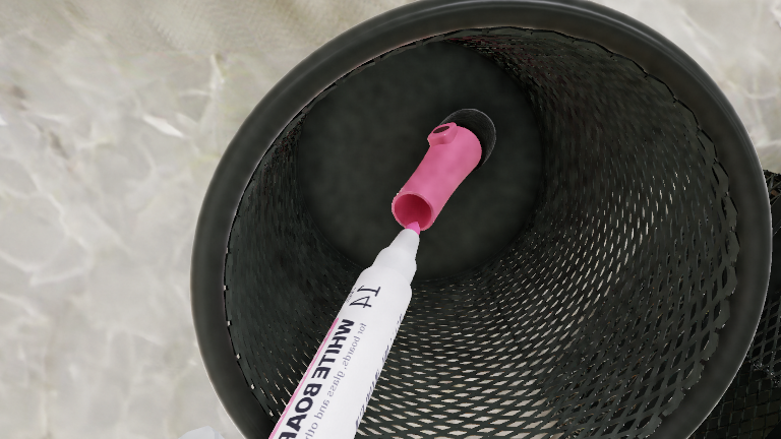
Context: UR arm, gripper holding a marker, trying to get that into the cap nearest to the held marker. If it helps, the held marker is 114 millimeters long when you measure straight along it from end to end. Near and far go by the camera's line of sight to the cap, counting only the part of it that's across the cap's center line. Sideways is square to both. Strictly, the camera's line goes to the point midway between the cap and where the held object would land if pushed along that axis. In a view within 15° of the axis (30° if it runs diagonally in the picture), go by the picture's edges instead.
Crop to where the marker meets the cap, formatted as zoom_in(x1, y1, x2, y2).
zoom_in(310, 180, 470, 340)
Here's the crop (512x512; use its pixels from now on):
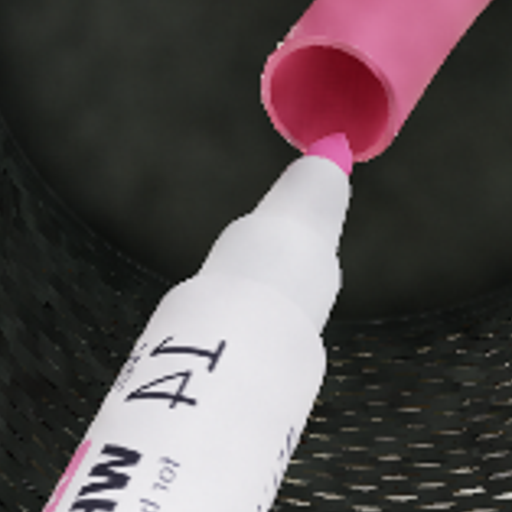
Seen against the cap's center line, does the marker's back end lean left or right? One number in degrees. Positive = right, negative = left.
4.8
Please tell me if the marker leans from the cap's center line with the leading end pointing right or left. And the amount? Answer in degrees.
left, 4.8 degrees
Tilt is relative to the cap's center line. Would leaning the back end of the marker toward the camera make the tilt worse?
Yes
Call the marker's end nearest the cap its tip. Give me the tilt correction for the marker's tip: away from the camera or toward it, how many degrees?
Toward the camera, 2.8°
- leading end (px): [340, 137]
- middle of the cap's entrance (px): [329, 101]
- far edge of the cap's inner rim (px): [300, 142]
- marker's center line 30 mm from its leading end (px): [209, 407]
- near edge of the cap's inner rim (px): [358, 58]
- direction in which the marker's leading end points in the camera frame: [0.29, -0.52, 0.81]
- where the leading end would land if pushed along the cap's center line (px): [354, 116]
